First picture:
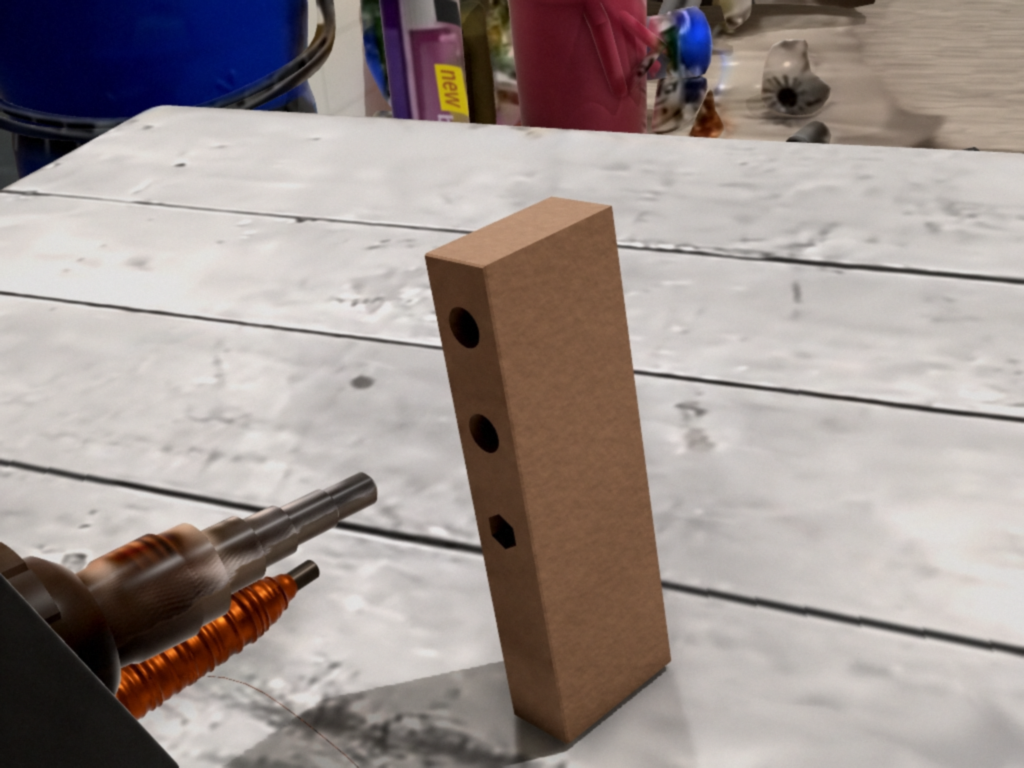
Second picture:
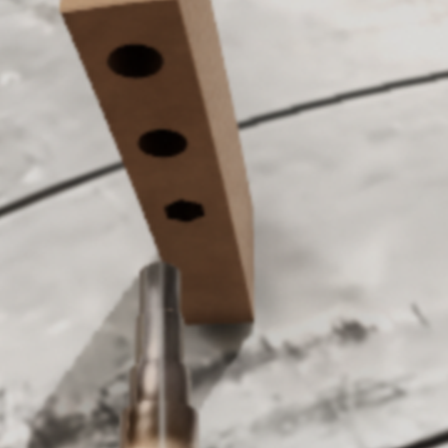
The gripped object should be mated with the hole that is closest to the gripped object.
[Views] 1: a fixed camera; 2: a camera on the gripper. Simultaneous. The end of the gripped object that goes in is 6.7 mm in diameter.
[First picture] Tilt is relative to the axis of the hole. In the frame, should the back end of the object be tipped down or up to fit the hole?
down

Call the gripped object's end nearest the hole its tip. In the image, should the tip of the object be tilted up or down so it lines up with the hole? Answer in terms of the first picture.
up

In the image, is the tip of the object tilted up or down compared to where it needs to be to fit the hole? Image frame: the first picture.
down

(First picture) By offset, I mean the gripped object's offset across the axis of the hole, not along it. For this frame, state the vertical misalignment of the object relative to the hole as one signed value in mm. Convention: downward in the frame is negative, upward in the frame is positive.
+1.8 mm

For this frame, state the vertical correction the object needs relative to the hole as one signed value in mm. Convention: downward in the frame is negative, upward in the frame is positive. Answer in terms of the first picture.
-1.8 mm

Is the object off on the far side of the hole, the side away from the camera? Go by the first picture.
No

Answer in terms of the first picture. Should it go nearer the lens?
No

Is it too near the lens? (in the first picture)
Yes

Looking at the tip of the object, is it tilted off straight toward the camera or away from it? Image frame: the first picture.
Away

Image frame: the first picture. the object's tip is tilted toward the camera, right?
no

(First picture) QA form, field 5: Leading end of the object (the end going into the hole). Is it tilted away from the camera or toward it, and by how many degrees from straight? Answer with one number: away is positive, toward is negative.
4°
